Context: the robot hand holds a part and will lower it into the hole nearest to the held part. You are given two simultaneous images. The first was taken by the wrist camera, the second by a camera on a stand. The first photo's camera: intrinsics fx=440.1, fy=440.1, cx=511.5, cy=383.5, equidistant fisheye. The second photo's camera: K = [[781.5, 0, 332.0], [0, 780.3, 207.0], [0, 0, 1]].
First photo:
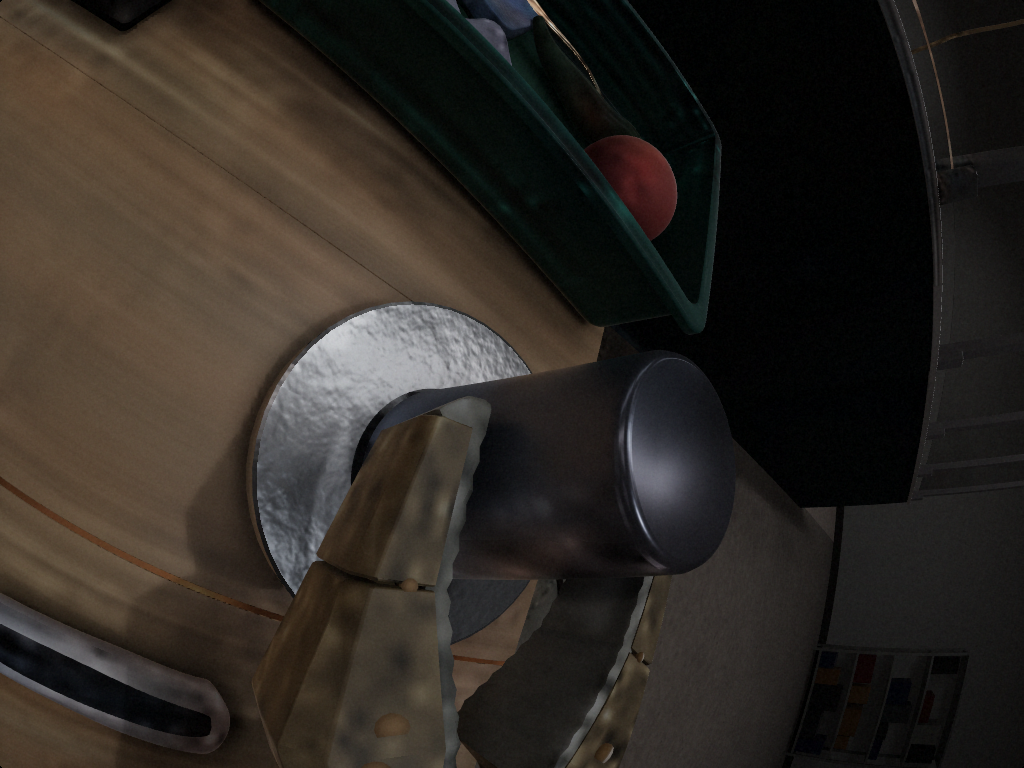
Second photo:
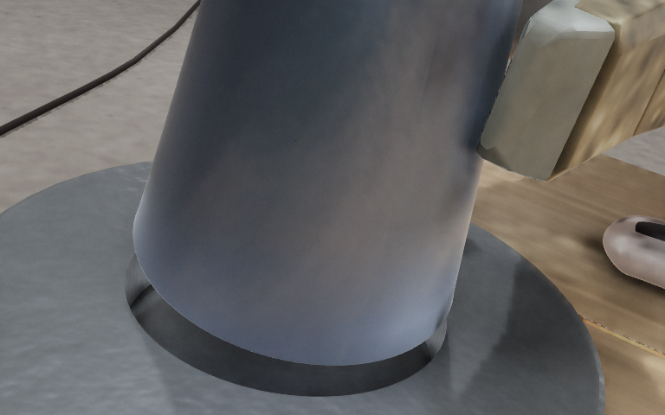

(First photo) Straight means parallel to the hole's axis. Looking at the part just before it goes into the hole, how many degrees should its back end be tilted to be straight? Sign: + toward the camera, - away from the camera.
-5°

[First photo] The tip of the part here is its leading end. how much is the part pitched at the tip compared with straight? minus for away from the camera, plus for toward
-5°

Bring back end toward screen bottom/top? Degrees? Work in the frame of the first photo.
Toward screen bottom, 5°

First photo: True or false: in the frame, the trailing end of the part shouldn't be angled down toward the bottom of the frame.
False
